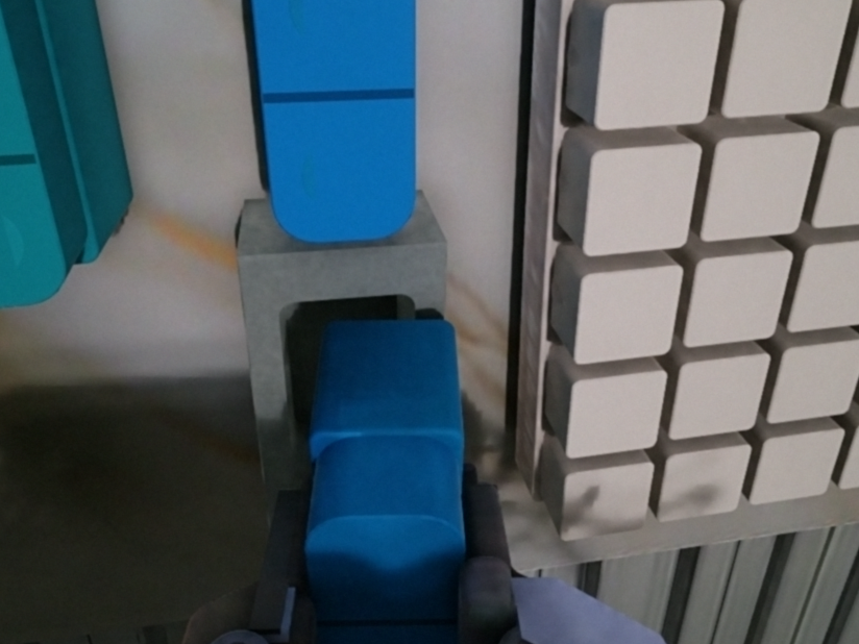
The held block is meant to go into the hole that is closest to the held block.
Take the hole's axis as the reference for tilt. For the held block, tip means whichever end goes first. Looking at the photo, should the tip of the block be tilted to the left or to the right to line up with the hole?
To the left.
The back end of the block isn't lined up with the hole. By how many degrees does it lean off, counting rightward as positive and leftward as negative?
-9°
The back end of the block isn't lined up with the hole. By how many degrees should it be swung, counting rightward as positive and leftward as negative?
+9°
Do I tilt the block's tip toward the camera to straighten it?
No.
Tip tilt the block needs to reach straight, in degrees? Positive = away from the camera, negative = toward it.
+3°
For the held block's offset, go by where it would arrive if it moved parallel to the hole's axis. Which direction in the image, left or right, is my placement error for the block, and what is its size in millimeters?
Right, 9.6 mm
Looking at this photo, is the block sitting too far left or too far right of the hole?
It's sitting too far right.
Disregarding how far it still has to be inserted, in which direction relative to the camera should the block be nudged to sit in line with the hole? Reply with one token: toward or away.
toward
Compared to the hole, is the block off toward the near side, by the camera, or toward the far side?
Toward the far side, 2.7 mm.
